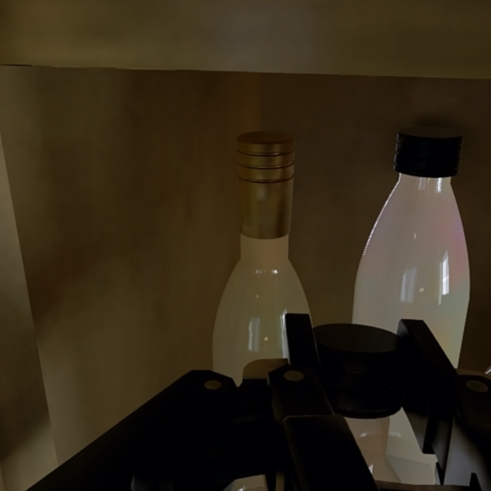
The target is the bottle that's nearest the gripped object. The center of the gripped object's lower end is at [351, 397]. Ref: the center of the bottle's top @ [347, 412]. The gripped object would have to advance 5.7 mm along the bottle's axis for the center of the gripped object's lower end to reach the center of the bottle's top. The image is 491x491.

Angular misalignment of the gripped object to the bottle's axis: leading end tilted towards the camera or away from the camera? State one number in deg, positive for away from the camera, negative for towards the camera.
-14
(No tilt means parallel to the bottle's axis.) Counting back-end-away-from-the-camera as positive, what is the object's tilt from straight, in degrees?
14 degrees
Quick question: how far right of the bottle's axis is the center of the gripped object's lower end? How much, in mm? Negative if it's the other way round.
1
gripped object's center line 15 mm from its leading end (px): [354, 349]
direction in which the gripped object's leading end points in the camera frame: [-0.04, 0.99, 0.14]
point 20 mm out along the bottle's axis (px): [352, 357]
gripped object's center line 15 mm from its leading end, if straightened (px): [355, 354]
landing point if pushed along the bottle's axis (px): [350, 412]
